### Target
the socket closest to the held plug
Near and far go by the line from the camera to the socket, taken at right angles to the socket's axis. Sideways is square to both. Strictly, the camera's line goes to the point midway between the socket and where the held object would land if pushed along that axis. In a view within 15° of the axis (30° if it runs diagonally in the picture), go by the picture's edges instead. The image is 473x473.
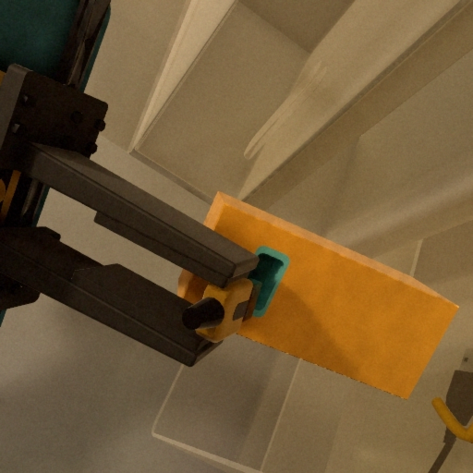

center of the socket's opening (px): (260, 282)
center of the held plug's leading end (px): (250, 298)
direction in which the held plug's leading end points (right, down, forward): [0.38, 0.00, 0.93]
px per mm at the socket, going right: 3.2
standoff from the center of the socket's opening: 3.1 mm
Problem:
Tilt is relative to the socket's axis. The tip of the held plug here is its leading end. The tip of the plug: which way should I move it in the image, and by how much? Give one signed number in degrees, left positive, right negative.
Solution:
21°
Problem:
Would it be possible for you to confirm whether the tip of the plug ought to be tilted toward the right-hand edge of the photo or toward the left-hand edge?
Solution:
It ought to be tilted toward the left-hand edge.
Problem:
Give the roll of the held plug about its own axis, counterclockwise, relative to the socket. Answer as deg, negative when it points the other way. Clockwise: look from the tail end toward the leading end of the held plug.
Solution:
8
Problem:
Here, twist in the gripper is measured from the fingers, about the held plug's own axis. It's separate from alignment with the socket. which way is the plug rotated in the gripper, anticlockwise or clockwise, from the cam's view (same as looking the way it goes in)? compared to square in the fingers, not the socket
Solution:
anticlockwise
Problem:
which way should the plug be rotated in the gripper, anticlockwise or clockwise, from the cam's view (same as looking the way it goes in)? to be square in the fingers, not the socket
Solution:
clockwise
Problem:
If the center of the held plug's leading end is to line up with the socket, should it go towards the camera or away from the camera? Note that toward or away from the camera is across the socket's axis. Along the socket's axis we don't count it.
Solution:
towards
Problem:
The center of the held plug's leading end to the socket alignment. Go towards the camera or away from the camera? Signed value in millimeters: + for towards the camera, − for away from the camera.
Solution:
2.3
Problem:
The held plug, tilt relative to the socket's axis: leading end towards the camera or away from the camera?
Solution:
away
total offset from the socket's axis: 5.4 mm
